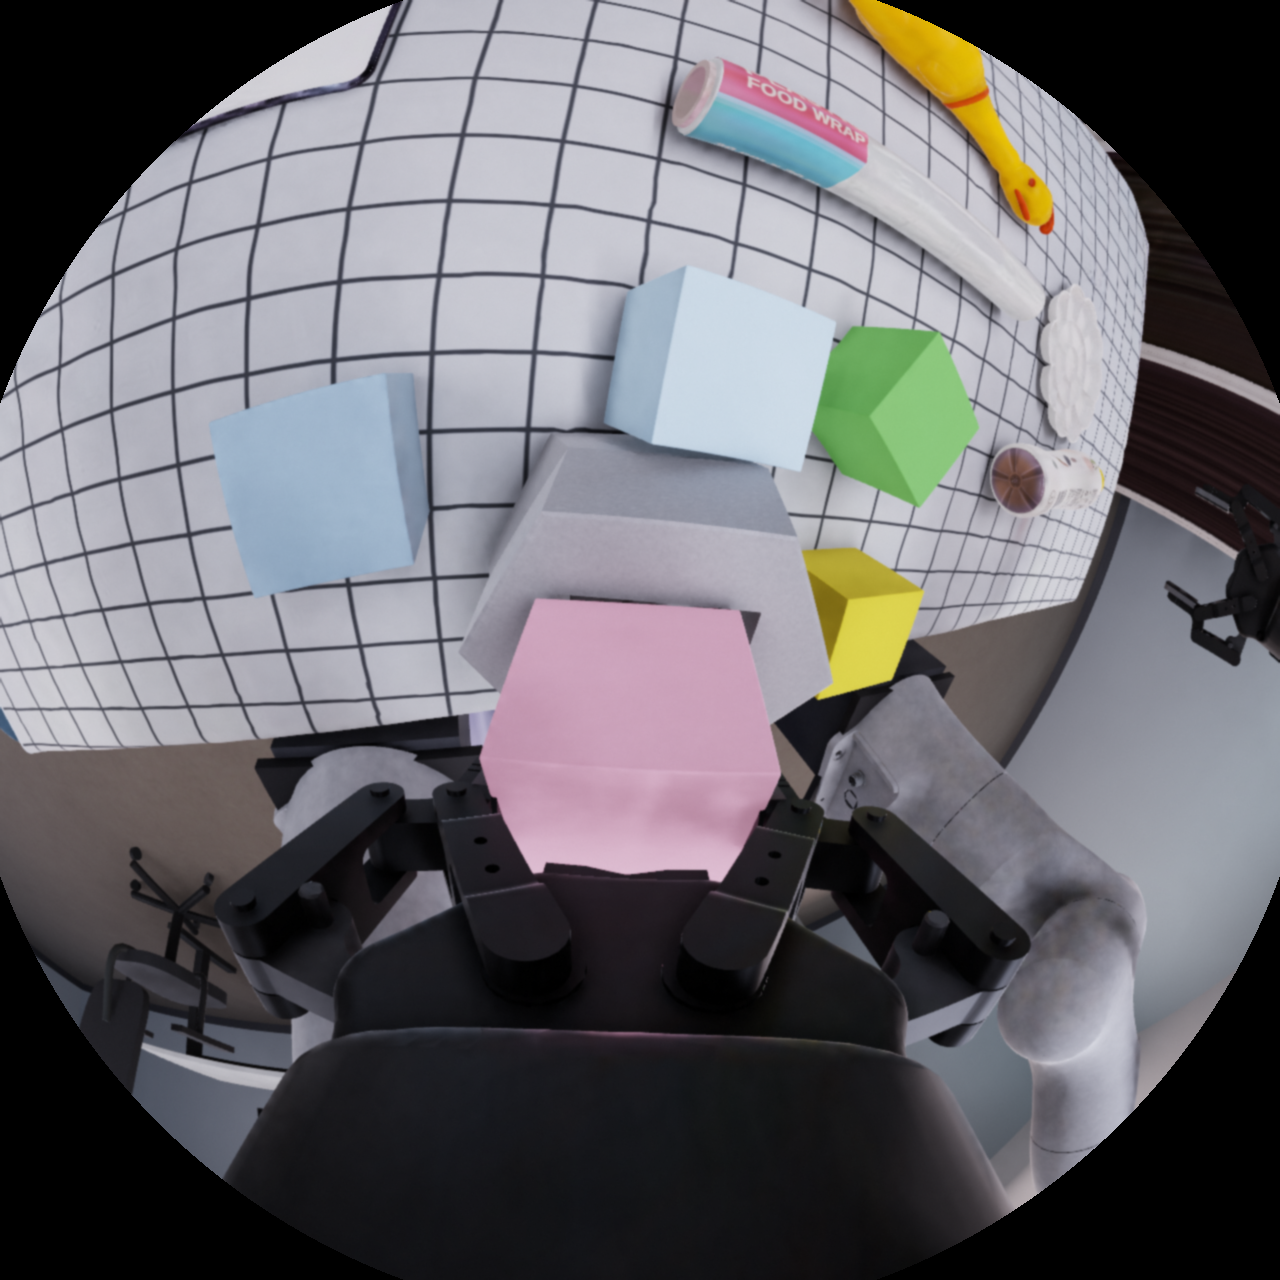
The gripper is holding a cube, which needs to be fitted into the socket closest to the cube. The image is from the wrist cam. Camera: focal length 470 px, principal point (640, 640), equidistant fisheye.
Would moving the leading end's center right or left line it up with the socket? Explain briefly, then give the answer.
Leading end at (632, 681), socket at (650, 670)
Gap along the axis ≈ 10.0 mm
Pushed straight in, it lands at (634, 661)
Its miss has a component of 16.4 px left
Scale that way ≈ 2.51 px/mm
Offset = 16.4 / 2.51 = 6.5 mm
Final answer: Right
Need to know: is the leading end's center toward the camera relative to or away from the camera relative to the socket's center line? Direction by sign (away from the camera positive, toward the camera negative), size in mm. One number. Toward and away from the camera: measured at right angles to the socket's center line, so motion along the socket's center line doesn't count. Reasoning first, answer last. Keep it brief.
Leading end at (632, 681), socket at (650, 670)
Gap along the axis ≈ 10.0 mm
Pushed straight in, it lands at (634, 661)
Its miss has a component of 8.5 px toward the camera
Scale that way ≈ 1.64 px/mm
Offset = 8.5 / 1.64 = 5.2 mm
Final answer: -5.2
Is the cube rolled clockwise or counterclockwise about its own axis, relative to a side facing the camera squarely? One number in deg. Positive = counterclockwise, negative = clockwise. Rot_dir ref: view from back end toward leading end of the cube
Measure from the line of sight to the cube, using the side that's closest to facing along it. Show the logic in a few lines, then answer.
Across its leading end, its midline runs from (541, 675) to (723, 686)
Square to the camera, that would run from (542, 676) to (723, 685)
So it's rolled about 1° clockwise
Final answer: -1
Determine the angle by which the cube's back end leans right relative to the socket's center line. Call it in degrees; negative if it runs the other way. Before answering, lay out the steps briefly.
Leading end at (632, 681)
50 mm back along its center line: (627, 789)
If it were straight, that would be at (625, 802)
The difference has a component of 1.8 px right
At about 3.22 px/mm, that's 1.8 / 3.22 = 0.6 mm
Its back end leans asin(0.6 / 50) = 1° that way, so its leading end points left
Final answer: +1
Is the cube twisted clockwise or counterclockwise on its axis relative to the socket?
Counterclockwise
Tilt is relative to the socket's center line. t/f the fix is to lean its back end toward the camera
false
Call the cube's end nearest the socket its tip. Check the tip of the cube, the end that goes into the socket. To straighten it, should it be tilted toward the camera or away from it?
Toward the camera
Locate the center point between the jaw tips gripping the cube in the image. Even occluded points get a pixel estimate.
(628, 775)
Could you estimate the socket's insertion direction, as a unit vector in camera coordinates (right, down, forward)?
[0.04, -0.72, 0.70]
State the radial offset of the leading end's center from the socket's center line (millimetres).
8.3
